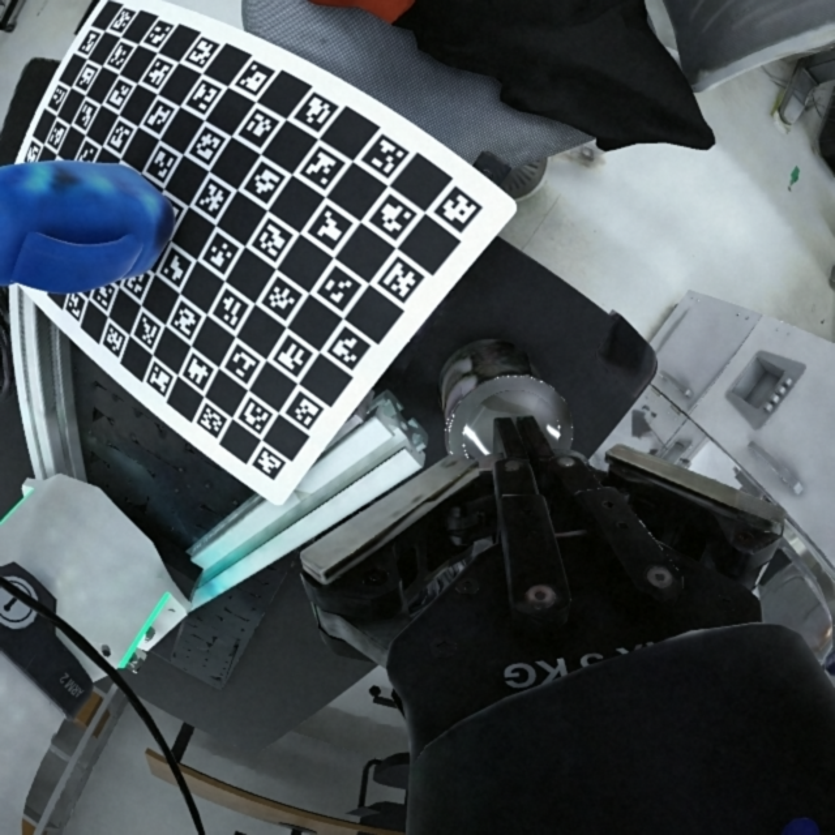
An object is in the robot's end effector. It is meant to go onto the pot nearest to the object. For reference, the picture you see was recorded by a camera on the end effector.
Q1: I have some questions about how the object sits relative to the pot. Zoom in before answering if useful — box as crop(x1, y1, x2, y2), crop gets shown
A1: crop(350, 300, 620, 570)
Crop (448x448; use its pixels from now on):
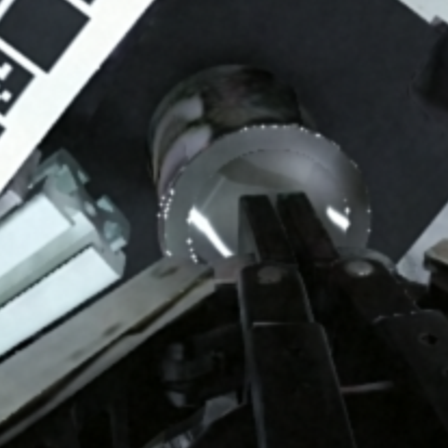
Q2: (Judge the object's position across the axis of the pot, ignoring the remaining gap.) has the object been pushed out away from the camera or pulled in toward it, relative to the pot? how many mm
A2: pulled in toward the camera, 6.5 mm
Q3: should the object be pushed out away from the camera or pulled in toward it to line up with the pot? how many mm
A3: pushed out away from the camera, 6.5 mm
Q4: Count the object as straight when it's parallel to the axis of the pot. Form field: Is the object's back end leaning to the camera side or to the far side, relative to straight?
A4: The back end leans 4° to the camera side.
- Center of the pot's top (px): (254, 227)
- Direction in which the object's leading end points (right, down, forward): [0.08, -0.34, 0.94]
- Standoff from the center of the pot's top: 13.2 mm
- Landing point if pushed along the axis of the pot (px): (262, 203)
